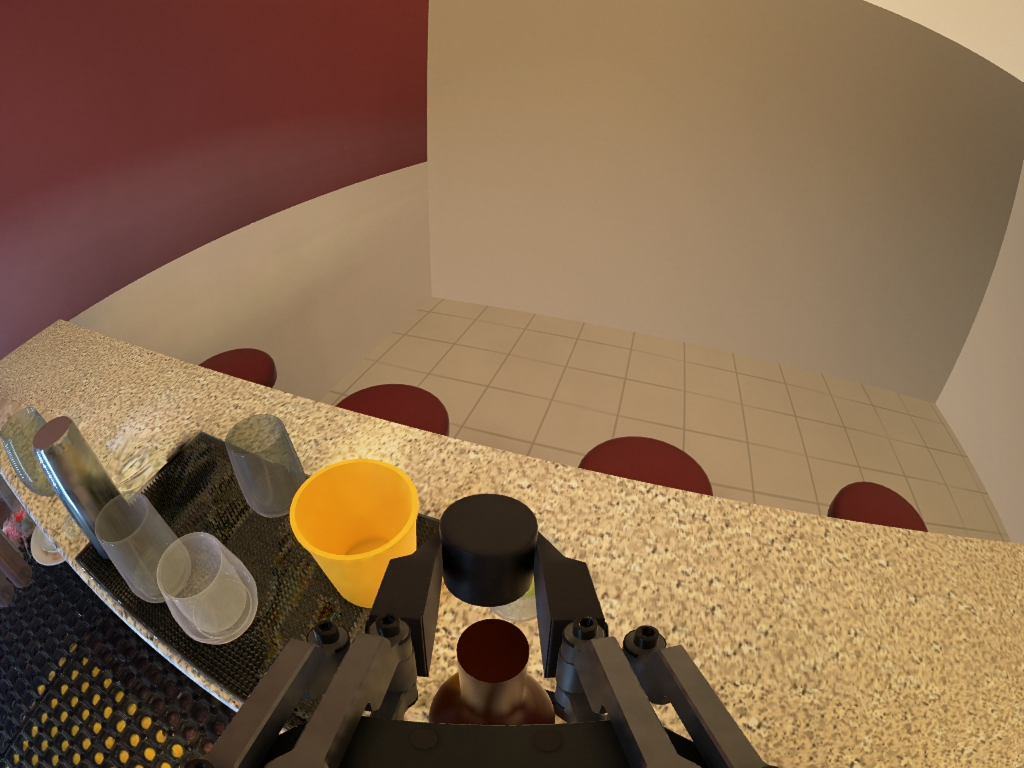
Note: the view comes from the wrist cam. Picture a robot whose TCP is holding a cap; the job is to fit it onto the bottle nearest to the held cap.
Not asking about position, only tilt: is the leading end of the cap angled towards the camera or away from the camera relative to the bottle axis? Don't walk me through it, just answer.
towards
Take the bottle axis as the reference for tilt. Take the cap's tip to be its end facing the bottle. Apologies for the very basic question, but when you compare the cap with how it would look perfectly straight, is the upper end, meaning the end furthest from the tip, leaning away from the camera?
Yes
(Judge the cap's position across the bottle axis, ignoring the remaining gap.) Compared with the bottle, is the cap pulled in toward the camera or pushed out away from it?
Pushed out
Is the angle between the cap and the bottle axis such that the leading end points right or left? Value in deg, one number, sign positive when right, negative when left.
0
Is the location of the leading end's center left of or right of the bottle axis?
left
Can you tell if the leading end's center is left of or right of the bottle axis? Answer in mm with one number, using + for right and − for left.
-2
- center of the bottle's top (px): (493, 649)
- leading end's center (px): (488, 573)
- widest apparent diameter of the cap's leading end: 90 px
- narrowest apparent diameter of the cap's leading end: 63 px
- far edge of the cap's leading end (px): (488, 543)
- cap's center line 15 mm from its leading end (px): (488, 541)
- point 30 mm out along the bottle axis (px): (493, 615)
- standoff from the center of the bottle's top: 34 mm
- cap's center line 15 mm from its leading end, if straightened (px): (488, 548)
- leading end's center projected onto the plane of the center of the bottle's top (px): (488, 616)
